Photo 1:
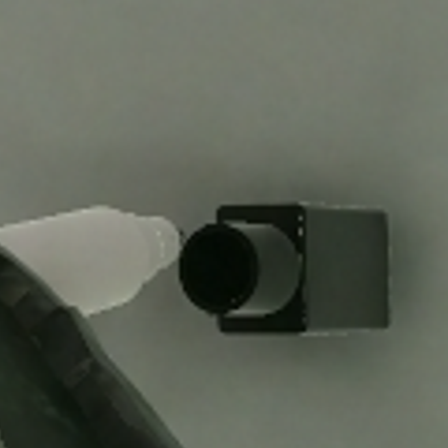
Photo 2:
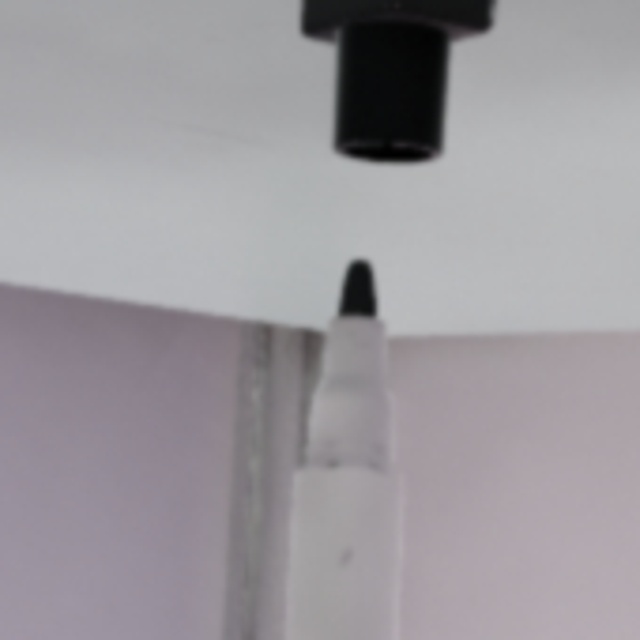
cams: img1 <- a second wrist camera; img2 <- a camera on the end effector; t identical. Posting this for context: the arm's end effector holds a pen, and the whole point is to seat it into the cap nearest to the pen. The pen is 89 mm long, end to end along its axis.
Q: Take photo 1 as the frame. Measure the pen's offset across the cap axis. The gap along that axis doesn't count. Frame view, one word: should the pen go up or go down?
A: down

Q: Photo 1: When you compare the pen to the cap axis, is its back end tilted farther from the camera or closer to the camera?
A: Closer

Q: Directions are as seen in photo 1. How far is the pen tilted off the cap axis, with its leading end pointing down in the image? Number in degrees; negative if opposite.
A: -6

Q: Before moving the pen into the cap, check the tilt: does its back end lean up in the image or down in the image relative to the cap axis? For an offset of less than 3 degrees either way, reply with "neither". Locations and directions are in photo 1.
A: Down
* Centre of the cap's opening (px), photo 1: [217, 268]
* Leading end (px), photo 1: [177, 236]
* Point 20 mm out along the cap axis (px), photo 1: [123, 267]
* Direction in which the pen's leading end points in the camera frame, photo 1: [0.43, 0.01, 0.90]
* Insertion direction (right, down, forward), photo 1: [0.51, 0.12, 0.85]
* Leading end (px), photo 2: [360, 261]
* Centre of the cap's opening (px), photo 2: [387, 153]
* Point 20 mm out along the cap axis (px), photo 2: [375, 394]
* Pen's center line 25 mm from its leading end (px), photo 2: [345, 557]
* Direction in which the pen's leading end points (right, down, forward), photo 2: [0.05, -0.99, 0.16]
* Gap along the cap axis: 8.8 mm
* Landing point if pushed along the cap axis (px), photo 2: [365, 157]
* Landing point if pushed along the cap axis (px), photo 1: [216, 237]

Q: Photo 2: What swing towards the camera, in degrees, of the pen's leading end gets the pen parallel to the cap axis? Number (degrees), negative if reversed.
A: +8
